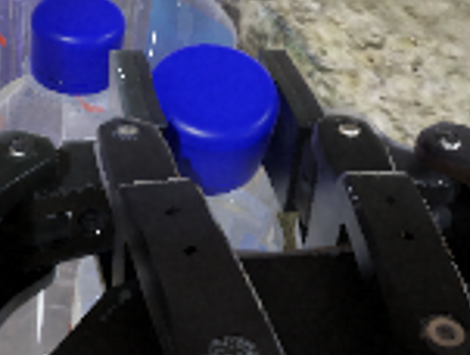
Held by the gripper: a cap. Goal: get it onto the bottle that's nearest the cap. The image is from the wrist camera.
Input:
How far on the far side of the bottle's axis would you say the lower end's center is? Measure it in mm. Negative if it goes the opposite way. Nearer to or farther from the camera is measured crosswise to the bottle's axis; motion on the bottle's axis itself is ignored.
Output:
1.1
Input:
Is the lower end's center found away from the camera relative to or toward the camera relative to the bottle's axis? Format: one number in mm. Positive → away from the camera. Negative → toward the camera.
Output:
1.1
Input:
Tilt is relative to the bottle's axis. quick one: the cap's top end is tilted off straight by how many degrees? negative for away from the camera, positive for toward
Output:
+11.2°
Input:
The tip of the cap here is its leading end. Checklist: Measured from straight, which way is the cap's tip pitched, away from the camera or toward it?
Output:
The tip is pitched 11.2° away from the camera.
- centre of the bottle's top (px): (237,180)
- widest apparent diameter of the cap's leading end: 125 px
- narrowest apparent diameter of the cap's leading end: 100 px
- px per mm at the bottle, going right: 4.2
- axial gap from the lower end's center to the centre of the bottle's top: 7.4 mm
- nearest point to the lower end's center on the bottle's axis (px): (244,158)
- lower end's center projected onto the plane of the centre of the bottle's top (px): (196,166)
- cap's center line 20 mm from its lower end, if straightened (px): (218,75)
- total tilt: 11.2°
